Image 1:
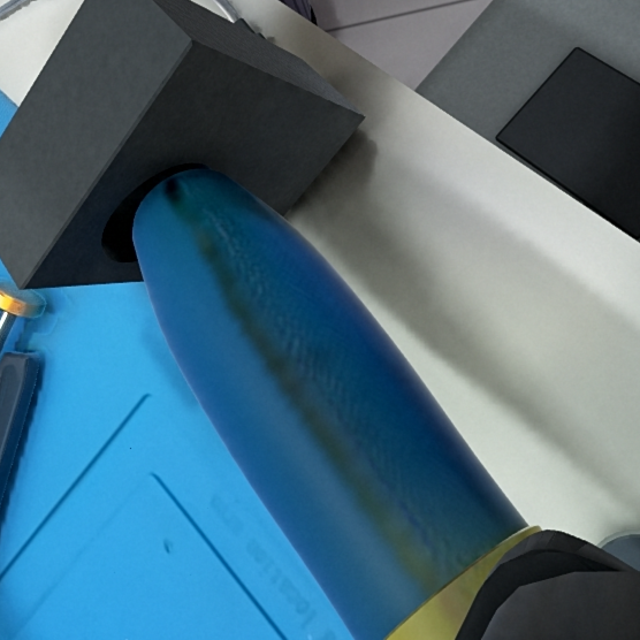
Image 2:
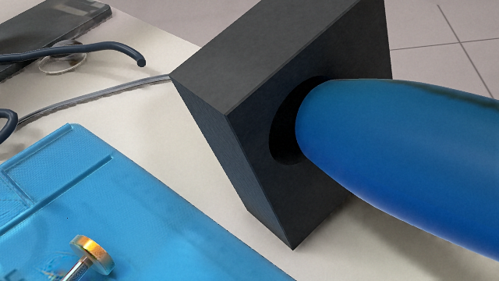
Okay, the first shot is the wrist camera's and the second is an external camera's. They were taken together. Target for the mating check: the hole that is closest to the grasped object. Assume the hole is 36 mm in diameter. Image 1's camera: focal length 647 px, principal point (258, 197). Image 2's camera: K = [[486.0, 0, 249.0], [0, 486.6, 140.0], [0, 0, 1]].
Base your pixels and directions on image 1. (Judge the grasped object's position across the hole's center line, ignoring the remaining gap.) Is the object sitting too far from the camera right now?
No
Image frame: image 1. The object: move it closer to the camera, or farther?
Farther
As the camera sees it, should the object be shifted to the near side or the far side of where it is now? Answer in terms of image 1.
the far side
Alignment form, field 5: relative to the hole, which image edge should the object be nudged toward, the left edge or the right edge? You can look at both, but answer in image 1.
Left edge
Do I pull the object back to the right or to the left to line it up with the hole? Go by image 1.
left
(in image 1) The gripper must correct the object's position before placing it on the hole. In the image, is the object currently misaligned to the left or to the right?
To the right
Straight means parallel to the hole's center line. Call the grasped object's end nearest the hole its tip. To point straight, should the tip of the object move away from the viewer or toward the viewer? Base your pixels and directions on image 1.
toward
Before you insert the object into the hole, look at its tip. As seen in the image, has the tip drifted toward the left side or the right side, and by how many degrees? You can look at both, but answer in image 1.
The right side, 4 degrees
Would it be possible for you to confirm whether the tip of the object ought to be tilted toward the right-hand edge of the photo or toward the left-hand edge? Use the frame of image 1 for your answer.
It ought to be tilted toward the left-hand edge.
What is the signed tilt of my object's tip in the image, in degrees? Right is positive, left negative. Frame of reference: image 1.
4°
